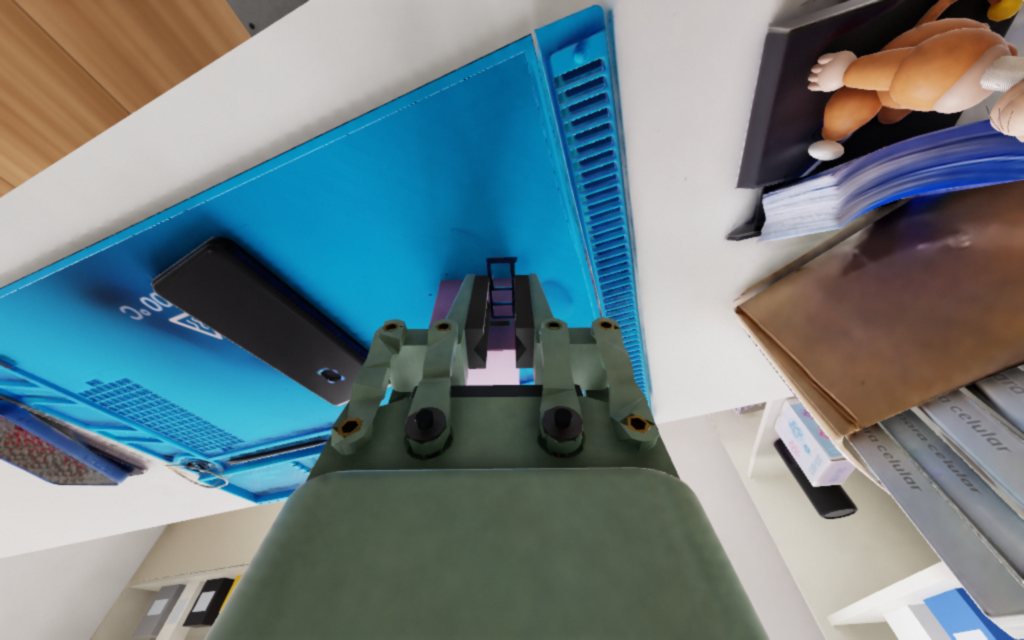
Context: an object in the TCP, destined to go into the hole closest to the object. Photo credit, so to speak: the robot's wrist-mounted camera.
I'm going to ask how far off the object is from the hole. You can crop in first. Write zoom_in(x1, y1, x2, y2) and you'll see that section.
zoom_in(450, 250, 550, 350)
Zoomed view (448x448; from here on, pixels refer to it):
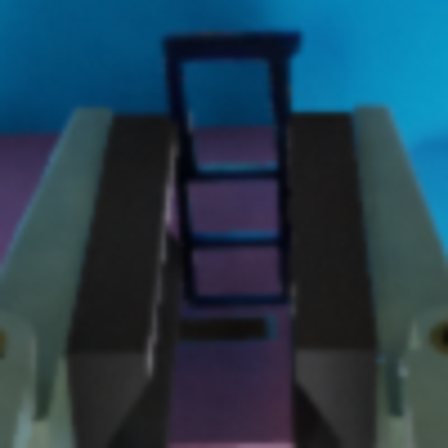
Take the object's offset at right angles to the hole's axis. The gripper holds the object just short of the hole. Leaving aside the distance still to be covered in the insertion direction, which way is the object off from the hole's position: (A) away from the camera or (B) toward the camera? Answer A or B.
B
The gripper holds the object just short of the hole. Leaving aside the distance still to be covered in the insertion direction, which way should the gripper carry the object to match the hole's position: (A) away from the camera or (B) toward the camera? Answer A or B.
A
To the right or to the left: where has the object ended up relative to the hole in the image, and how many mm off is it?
To the right, 5.0 mm
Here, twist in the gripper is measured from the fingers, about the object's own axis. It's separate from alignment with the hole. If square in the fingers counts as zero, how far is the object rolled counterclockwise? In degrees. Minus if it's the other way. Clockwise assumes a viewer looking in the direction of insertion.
-1
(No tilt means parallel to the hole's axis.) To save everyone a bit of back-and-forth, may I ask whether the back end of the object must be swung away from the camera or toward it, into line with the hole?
Toward
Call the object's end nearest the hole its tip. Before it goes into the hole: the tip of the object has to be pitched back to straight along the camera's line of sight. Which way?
Away from the lens
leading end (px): x=239, y=304
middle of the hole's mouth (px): x=202, y=330
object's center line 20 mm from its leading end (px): x=230, y=169
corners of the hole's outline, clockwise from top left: x=137, y=321, x=266, y=316, x=267, y=339, x=136, y=343
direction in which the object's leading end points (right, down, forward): [0.04, 0.80, 0.59]
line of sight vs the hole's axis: 48°
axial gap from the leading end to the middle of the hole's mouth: 0.61 cm
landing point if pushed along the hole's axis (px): x=241, y=339
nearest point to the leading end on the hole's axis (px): x=199, y=295
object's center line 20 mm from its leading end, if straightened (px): x=231, y=178
